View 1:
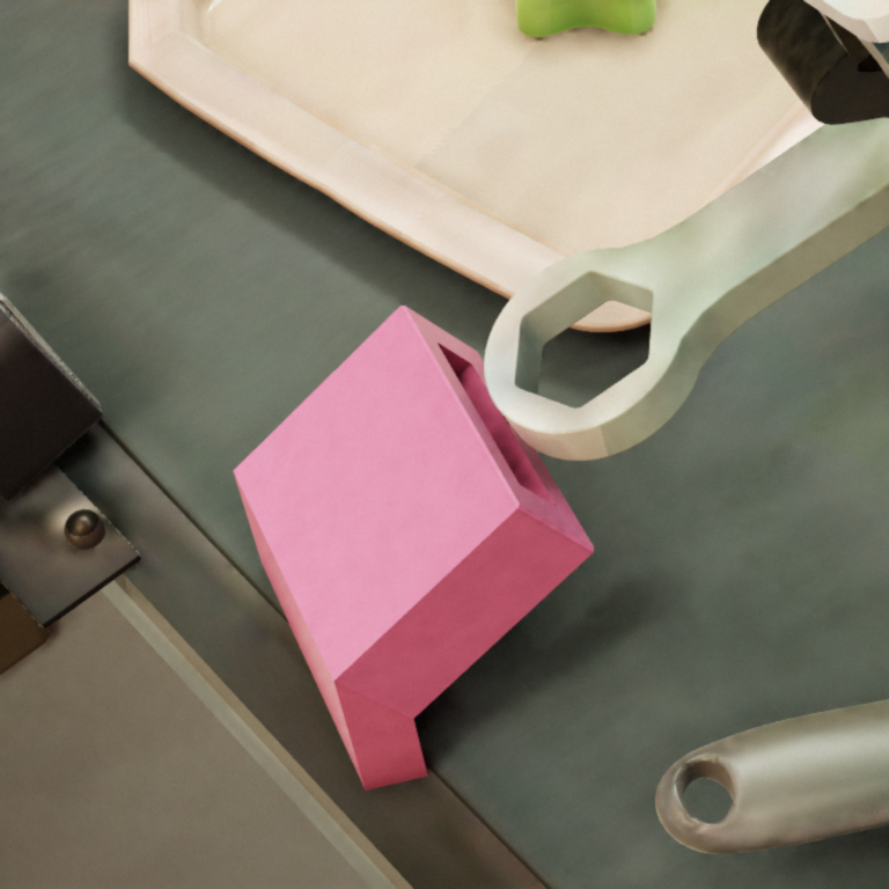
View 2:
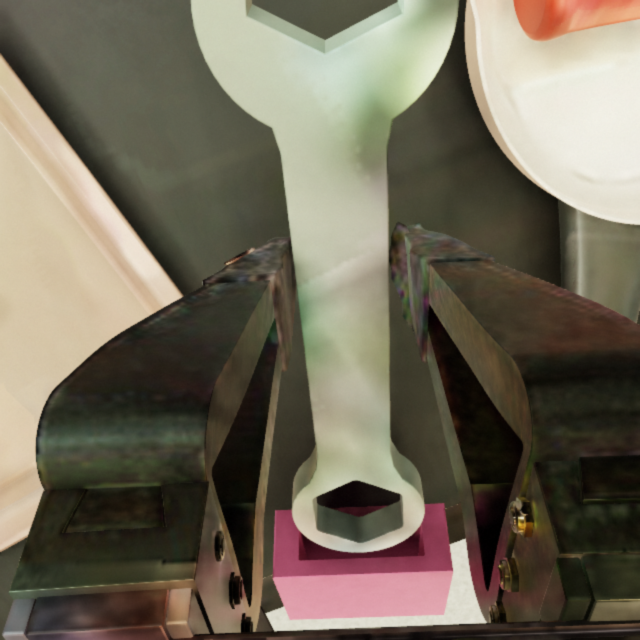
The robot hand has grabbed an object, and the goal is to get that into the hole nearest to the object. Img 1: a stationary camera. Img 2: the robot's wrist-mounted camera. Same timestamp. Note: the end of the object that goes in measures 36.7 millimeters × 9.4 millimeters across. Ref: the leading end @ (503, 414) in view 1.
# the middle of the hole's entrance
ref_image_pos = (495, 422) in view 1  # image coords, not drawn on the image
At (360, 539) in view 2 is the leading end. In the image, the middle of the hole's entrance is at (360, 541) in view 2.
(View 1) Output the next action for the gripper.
Swing the object's tail end 10° up in the image and 10° closer to the camera, pivoting on its leading end. Then guide it straight in.

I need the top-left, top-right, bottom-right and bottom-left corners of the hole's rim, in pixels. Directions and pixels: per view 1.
(436, 341), (472, 364), (556, 506), (519, 484)

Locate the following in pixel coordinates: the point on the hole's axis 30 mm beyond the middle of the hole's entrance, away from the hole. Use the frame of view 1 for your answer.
(621, 301)

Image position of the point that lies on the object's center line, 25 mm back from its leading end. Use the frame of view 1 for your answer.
(626, 331)

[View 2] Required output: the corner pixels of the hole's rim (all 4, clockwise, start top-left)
(298, 527), (421, 522), (424, 555), (298, 560)

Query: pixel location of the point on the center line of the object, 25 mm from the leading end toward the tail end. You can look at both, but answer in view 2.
(357, 484)

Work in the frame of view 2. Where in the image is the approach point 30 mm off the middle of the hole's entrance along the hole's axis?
(356, 499)

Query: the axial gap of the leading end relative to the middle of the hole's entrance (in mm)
2.0

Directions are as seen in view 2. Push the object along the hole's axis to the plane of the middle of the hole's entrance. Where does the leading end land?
(360, 541)

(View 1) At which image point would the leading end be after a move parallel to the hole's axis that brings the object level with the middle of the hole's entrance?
(494, 422)

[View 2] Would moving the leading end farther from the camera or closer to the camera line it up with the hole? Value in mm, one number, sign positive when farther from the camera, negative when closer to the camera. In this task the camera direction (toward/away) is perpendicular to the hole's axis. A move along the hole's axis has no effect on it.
0.1

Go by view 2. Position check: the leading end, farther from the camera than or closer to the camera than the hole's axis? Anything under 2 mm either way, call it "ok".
ok
